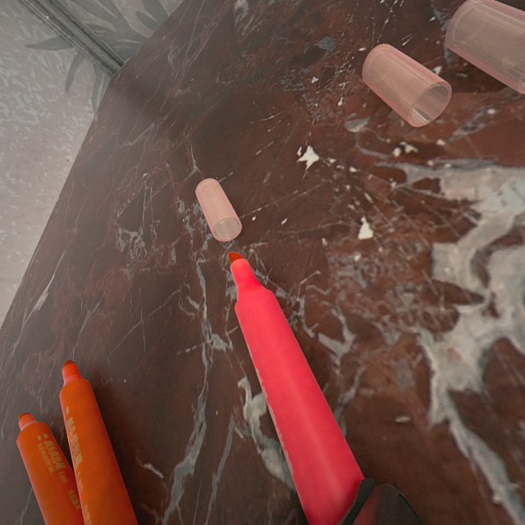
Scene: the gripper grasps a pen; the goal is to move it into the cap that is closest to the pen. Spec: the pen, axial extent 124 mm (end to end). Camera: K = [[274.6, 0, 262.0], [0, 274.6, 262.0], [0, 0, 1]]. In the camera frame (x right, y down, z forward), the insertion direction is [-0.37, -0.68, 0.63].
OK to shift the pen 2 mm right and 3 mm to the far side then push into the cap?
Not yet. Swing the pen's rear end 2 deg to the far side, pivoting on its leading end. Then make that move, and push it straight in.
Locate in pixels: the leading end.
[234, 254]
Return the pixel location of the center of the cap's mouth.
[227, 229]
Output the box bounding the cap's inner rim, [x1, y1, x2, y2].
[215, 219, 238, 239]
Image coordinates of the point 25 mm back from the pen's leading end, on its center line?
[253, 300]
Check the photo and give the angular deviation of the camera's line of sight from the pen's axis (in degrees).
45
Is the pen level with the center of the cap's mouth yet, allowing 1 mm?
no
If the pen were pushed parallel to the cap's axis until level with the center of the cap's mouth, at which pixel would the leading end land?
[221, 226]
